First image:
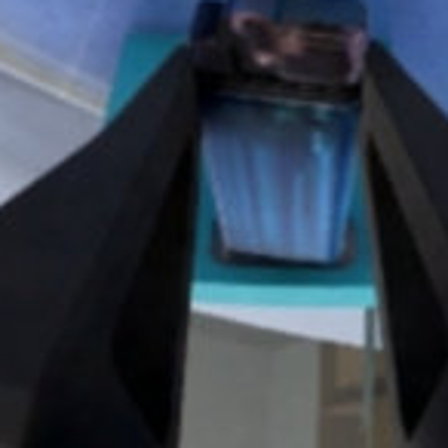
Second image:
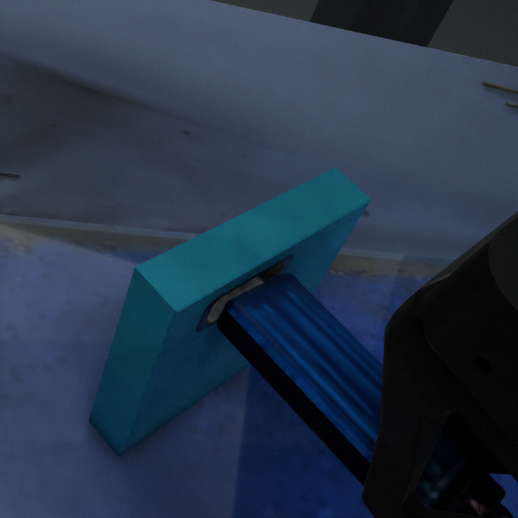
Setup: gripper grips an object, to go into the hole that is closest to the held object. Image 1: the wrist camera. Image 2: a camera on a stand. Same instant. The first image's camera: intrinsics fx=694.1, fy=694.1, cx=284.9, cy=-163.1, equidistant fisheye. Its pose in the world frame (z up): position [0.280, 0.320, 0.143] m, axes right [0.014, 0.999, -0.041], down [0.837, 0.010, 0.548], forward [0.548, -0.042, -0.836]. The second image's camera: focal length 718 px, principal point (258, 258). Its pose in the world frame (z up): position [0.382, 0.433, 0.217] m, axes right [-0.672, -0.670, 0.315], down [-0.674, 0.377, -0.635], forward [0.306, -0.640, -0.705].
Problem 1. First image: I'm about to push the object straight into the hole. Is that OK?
No. Roll the object 7° anticlockwise, as seen from its tail end. Then guide it straight in.
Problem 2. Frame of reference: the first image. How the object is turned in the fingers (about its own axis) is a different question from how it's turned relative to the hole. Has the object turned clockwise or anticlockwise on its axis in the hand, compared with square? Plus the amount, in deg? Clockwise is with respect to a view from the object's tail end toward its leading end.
clockwise, 10°
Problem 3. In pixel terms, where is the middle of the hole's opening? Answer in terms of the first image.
(284, 241)
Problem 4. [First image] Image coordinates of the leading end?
(282, 240)
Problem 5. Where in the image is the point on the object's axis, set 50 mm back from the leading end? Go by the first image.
(280, 132)
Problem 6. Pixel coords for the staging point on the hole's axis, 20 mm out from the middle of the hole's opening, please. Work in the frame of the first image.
(282, 205)
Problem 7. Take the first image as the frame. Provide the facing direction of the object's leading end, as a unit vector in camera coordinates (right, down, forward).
[0.01, 0.83, 0.55]
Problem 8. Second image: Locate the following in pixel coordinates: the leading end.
(250, 294)
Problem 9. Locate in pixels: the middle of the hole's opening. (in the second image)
(246, 292)
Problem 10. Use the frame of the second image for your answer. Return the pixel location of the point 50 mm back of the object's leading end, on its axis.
(384, 433)
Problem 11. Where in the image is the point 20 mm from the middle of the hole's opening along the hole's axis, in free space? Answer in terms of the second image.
(297, 344)
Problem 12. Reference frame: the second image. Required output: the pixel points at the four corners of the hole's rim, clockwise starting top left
(214, 301), (288, 258), (274, 284), (202, 328)
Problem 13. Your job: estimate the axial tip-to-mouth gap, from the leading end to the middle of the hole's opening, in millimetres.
1 mm
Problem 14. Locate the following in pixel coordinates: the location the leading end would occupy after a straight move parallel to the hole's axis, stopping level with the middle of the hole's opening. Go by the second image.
(247, 291)
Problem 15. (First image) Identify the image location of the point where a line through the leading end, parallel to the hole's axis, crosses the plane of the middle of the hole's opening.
(283, 242)
